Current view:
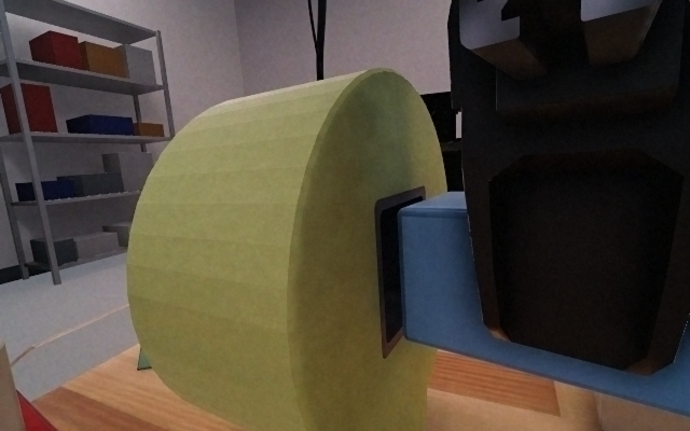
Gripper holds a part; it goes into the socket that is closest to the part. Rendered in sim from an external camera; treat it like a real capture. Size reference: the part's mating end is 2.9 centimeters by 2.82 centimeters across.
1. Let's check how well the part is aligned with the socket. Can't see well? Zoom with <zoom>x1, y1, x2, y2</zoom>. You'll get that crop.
<zoom>270, 160, 530, 420</zoom>
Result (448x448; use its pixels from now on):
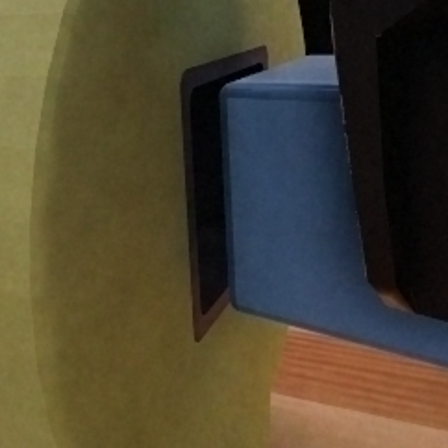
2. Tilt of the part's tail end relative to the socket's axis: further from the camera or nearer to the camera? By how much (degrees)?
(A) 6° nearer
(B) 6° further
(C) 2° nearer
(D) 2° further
A
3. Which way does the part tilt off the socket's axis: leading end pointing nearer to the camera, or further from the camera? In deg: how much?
Further, 6°
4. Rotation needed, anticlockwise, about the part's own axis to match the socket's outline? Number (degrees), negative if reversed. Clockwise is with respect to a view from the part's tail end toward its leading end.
-1
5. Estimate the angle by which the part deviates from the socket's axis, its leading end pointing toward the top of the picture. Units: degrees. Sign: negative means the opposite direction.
+2
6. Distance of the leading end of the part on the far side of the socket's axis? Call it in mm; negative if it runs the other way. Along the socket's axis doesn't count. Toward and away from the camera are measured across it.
-3.8
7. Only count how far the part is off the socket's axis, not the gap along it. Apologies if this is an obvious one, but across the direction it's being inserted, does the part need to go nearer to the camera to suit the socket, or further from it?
further
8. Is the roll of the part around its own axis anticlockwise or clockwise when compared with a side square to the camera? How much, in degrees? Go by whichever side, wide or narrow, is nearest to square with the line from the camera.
Anticlockwise, 19°
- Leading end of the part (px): (267, 169)
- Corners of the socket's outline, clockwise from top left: (189, 89), (263, 61), (269, 235), (201, 319)
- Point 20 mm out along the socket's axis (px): (381, 188)
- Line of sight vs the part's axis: 67°
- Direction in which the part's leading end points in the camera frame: [-0.80, -0.04, 0.60]
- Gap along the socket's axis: 5.9 mm
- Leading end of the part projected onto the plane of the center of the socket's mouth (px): (227, 166)
